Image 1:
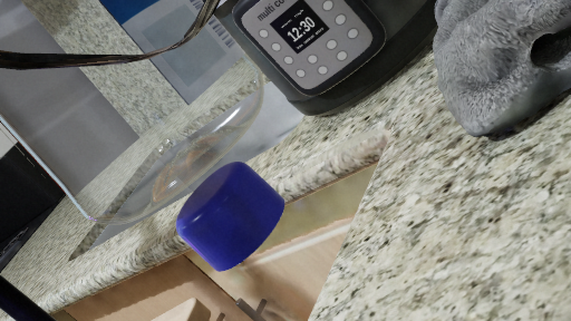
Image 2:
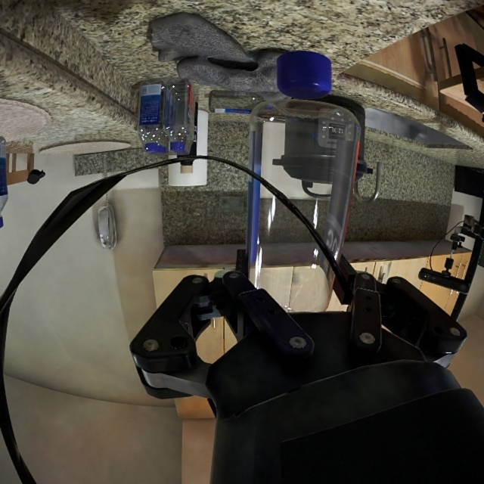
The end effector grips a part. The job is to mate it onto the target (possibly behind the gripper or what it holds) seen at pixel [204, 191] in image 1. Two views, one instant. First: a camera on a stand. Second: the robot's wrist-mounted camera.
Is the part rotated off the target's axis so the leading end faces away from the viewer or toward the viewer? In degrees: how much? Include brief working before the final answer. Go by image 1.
If it were straight, the part would be seen about 78° from end-on
It's seen about 84° from end-on
Its back end leans 84 - 78 = 6° away from the viewer, so its leading end points toward the viewer
Final answer: toward, 6°
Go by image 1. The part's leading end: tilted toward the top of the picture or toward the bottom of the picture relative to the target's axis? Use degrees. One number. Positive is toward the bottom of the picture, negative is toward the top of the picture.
+6
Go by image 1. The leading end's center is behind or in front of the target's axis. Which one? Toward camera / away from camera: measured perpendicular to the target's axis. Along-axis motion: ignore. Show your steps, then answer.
Image 1: leading end at (198, 167), target at (204, 191)
Image 2: leading end at (304, 105), target at (304, 93)
Let g be the gap along the axis, d the offset away from image 1's camera, and s the offset downward in image 1
s ≈ -4.2 mm
In image 1 it looks 6.7 mm out along the axis: 0.97 g + 0.24 d = 6.7
In image 2 it looks 0.0 mm across the axis (right is positive): 0.51 d + 0.86 s = 0.0
Solving: g = 5.2 mm, d = 7.1 mm
Final answer: behind
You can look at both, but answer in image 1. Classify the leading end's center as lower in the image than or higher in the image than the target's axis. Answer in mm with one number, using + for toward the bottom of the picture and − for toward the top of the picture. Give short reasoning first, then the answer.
Leading end at (198, 167), target at (204, 191)
Gap along the axis ≈ 5.2 mm
Pushed straight on, it lands at (209, 178)
Its miss has a component of 13.5 px toward the top of the picture
Scale that way ≈ 3.19 px/mm
Offset = 13.5 / 3.19 = 4.2 mm
Final answer: -4.2
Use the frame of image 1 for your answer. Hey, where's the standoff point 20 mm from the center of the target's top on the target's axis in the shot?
(157, 147)
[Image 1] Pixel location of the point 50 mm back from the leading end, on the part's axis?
(91, 43)
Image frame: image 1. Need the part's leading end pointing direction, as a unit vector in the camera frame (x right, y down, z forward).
[0.63, 0.76, 0.18]
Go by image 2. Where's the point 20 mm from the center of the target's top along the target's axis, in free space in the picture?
(304, 126)
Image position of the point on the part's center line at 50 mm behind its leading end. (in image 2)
(299, 186)
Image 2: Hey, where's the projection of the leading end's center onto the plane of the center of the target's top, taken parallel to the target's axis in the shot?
(304, 97)
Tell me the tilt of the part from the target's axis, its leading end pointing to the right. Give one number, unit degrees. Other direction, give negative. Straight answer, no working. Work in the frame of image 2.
+2
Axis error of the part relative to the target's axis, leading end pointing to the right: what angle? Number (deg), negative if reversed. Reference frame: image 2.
+2
